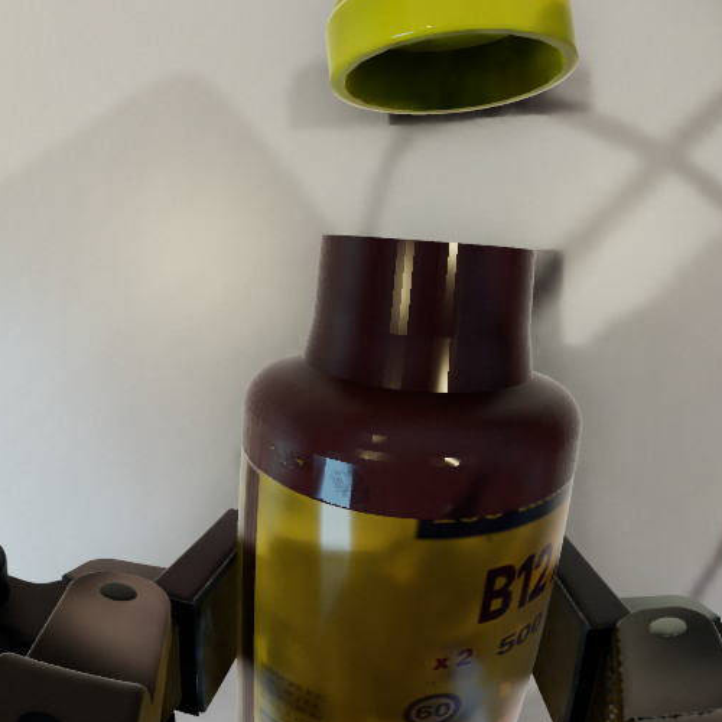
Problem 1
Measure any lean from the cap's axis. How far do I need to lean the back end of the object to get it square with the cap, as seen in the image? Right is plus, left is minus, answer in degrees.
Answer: 9°
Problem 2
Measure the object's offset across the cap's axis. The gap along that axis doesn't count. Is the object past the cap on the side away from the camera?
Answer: No
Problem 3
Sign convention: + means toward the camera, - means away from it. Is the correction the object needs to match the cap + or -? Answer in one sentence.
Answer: The correction is -.
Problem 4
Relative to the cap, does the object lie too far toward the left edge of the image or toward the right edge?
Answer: It lies too far toward the left edge.
